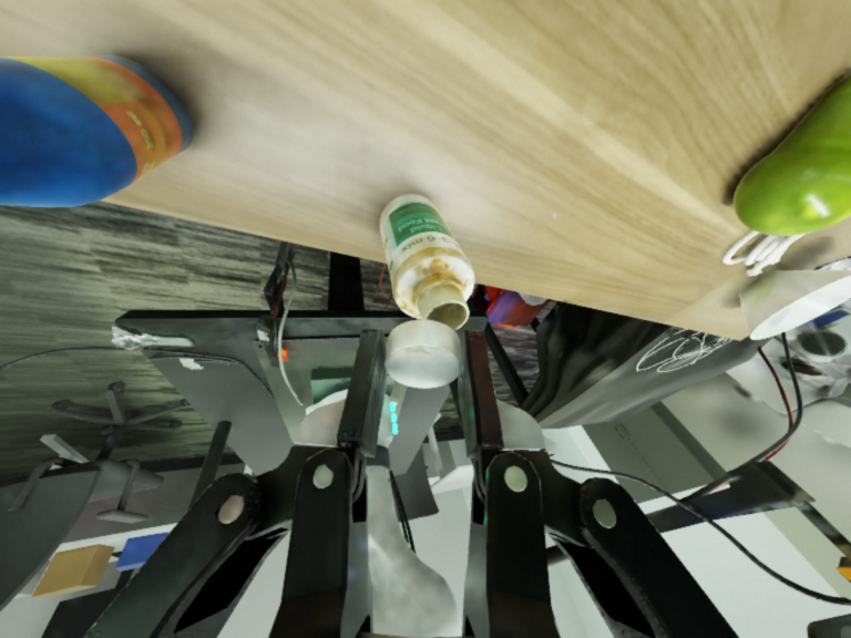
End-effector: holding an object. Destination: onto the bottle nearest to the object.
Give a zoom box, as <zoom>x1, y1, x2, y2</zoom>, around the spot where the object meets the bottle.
<zoom>330, 240, 540, 450</zoom>
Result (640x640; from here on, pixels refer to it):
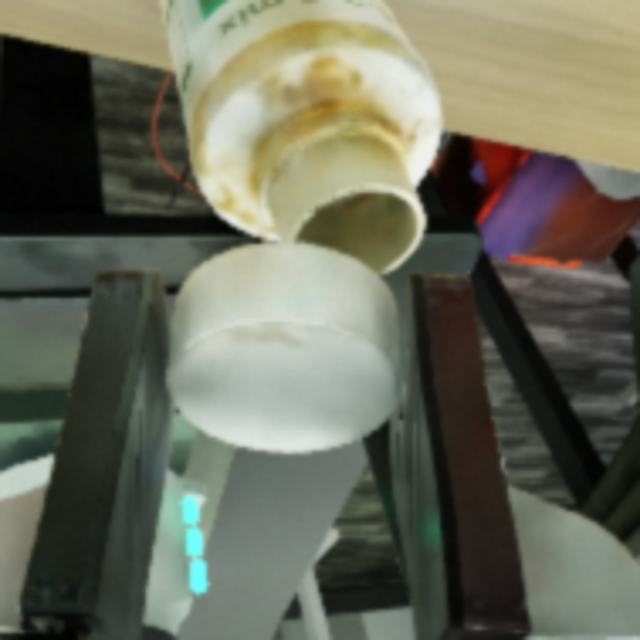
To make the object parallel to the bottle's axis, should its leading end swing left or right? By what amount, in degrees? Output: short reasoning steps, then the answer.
Leading end at [286, 316]
10 mm back along its center line: [283, 386]
If it were straight, that would be at [305, 385]
The difference has a component of 21.5 px left
At about 8.8 px/mm, that's 21.5 / 8.8 = 2.4 mm
Its back end leans asin(2.4 / 10) = 14° that way, so its leading end points right
=> left, 14°
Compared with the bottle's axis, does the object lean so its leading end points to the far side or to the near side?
far side
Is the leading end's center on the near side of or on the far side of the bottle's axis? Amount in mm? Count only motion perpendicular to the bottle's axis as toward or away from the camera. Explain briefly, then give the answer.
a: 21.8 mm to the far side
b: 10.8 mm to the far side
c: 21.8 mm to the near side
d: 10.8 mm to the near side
Leading end at [286, 316], bottle at [356, 240]
Gap along the axis ≈ 17.1 mm
Pushed straight on, it lands at [258, 220]
Its miss has a component of 51.2 px to the near side
Scale that way ≈ 4.72 px/mm
Offset = 51.2 / 4.72 = 10.8 mm
=> d
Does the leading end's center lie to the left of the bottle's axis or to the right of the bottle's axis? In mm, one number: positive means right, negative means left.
-12.3
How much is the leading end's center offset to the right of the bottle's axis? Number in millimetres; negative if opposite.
-12.3
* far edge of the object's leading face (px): [310, 378]
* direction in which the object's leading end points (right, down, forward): [0.03, -0.71, 0.70]
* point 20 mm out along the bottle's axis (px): [401, 349]
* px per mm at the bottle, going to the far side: 4.4
